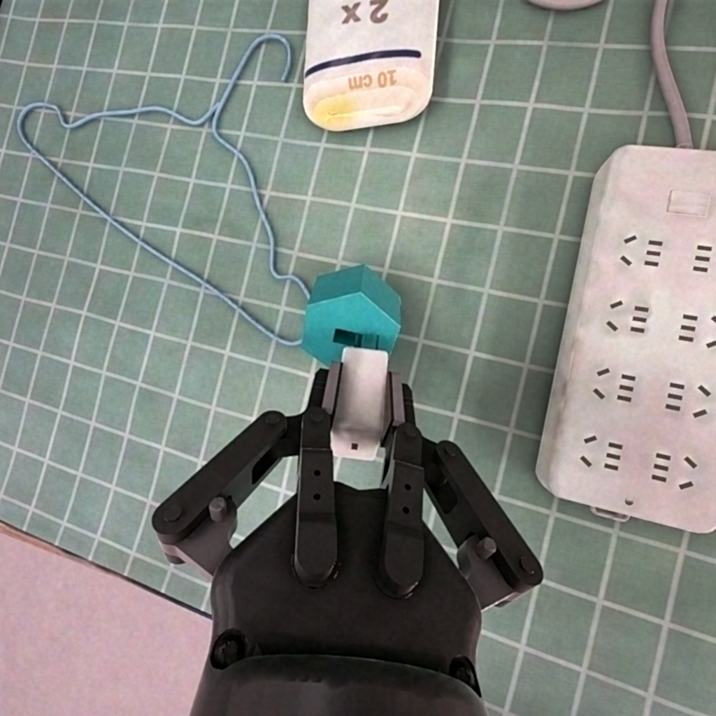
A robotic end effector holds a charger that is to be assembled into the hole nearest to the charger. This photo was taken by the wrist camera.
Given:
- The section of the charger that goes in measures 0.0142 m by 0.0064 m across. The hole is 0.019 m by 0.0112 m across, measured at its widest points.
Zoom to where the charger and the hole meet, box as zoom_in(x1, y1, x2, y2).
zoom_in(310, 300, 440, 430)
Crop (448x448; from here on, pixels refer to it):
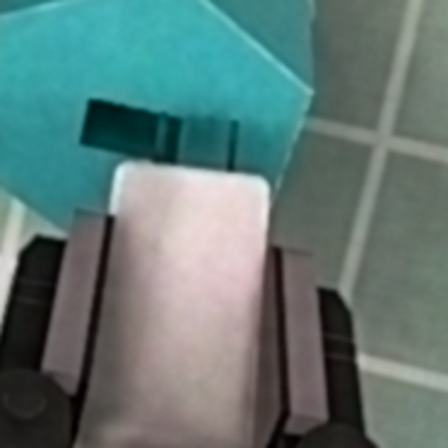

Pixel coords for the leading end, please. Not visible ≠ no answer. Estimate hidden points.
[198, 126]

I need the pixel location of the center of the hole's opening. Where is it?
[134, 132]

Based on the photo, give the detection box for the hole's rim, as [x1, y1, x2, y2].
[78, 96, 191, 166]

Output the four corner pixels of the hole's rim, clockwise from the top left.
[88, 96], [191, 119], [177, 166], [78, 144]

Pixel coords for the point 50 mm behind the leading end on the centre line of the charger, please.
[169, 374]

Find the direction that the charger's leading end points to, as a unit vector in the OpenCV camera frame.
[0.10, -0.81, 0.58]

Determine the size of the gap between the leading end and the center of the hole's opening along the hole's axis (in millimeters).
2.1 mm

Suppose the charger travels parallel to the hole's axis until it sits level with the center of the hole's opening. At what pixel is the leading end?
[199, 119]

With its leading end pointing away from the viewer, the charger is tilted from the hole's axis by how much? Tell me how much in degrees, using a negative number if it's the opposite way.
-14

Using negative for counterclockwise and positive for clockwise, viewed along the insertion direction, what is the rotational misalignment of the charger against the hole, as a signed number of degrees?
-8°

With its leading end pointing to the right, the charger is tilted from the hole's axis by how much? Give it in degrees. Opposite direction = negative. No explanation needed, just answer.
1

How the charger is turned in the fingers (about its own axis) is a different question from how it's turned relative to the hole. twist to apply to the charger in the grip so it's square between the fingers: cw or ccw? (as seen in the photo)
cw

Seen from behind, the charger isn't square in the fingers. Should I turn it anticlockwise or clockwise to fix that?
clockwise

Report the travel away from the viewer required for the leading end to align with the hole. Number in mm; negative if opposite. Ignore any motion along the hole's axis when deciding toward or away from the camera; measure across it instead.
4.8
